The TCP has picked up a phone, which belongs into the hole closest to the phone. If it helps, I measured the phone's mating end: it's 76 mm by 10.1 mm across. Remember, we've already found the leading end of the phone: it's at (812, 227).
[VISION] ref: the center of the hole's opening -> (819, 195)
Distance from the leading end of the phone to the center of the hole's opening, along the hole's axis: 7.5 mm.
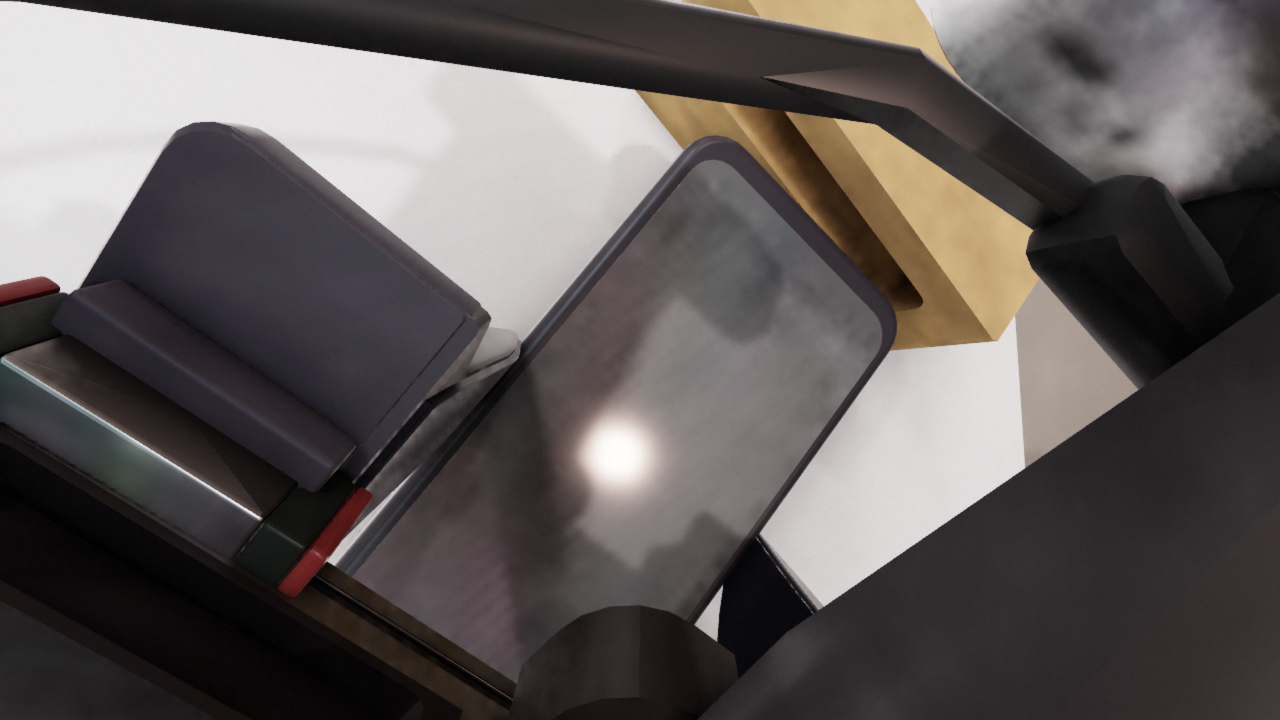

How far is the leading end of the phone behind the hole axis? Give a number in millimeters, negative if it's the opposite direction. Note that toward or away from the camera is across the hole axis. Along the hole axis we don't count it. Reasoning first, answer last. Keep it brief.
Leading end at (812, 227), hole at (819, 195)
Gap along the axis ≈ 7.5 mm
Pushed straight in, it lands at (828, 209)
Its miss has a component of 4.3 px away from the viewer
Scale that way ≈ 2.68 px/mm
Offset = 4.3 / 2.68 = 1.6 mm
Answer: 1.6
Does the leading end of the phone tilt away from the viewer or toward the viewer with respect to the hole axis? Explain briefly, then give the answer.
If it were straight, the phone would be seen about 52° from end-on
It's seen about 61° from end-on
Its tail end leans 61 - 52 = 9° away from the viewer, so its leading end points toward the viewer
Answer: Toward
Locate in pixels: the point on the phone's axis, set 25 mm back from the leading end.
(755, 299)
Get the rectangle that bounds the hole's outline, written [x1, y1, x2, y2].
[705, 49, 928, 313]
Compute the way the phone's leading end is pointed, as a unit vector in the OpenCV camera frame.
[0.62, -0.77, 0.15]
